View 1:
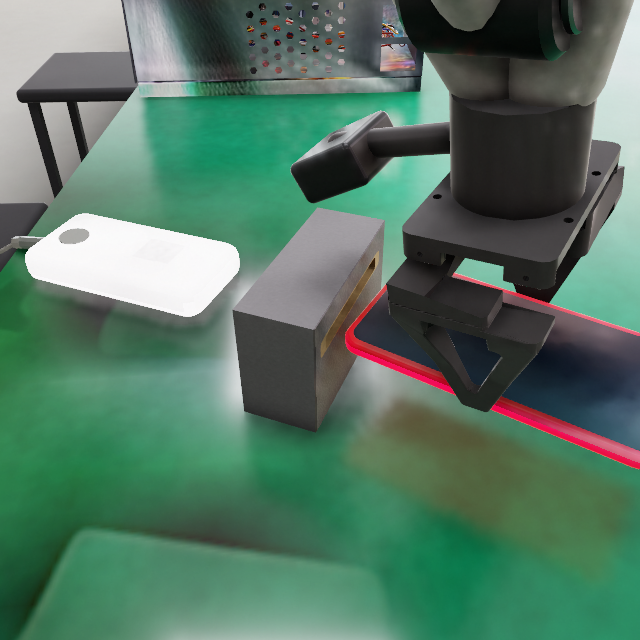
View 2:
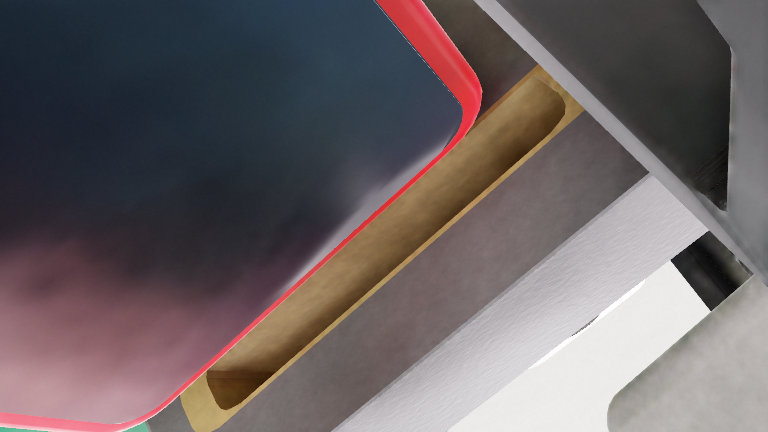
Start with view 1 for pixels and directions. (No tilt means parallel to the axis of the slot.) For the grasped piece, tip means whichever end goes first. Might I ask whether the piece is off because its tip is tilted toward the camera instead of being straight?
No

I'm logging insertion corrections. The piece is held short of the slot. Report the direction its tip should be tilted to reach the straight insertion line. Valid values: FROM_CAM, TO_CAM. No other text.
TO_CAM

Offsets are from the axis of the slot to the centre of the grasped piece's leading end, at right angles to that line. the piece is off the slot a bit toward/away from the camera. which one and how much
away, 6.3 mm

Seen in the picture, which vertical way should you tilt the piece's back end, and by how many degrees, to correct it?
Up, 6.8°

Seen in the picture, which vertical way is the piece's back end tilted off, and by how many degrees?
Down, 6.8°

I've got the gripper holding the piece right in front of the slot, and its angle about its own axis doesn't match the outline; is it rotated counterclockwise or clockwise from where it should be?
It's rotated 5.5° counterclockwise from where it should be.

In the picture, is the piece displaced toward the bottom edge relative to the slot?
No

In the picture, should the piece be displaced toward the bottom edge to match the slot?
Yes
